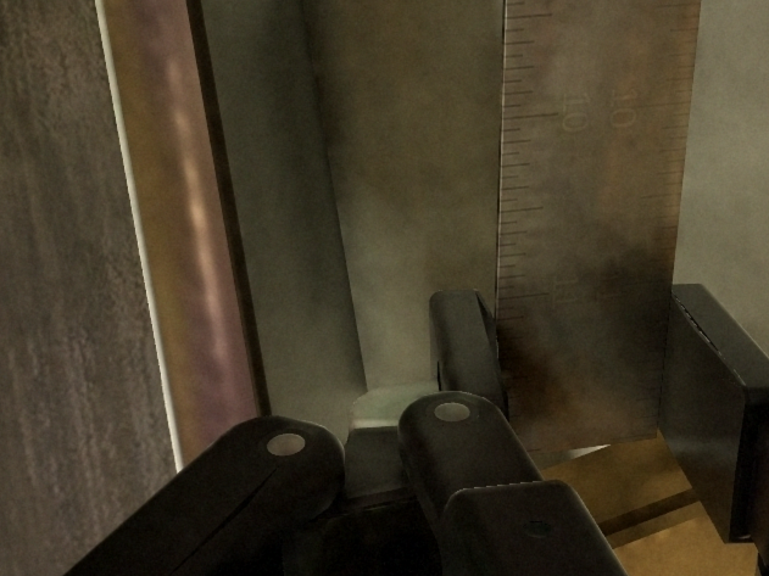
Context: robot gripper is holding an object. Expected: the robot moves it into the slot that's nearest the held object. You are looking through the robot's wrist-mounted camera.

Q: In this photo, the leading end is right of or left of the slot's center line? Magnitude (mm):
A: 7.3 mm left
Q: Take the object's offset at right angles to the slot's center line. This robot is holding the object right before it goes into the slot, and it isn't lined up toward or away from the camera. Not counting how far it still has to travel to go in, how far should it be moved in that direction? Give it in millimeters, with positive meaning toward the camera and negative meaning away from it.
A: +3.6 mm
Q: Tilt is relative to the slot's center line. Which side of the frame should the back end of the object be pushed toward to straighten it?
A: Left
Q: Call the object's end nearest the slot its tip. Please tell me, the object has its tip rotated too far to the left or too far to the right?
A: Too far to the left.
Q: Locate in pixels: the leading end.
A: x=574, y=447
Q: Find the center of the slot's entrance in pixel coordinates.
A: x=642, y=514
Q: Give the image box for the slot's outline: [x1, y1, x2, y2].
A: [550, 475, 735, 554]
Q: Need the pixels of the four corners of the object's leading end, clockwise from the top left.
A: x=489, y=457, x=653, y=434, x=656, y=438, x=492, y=461
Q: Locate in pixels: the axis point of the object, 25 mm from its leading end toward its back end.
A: x=584, y=296
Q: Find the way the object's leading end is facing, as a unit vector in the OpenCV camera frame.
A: [0.04, 0.91, 0.42]
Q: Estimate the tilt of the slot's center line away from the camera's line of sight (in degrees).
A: 52.6
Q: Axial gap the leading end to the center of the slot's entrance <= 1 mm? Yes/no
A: no
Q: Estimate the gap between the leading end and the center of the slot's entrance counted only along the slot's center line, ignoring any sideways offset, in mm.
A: 11.7
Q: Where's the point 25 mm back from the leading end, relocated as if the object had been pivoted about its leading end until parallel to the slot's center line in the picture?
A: x=536, y=302
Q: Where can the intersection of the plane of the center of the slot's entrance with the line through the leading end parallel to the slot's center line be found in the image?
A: x=590, y=510
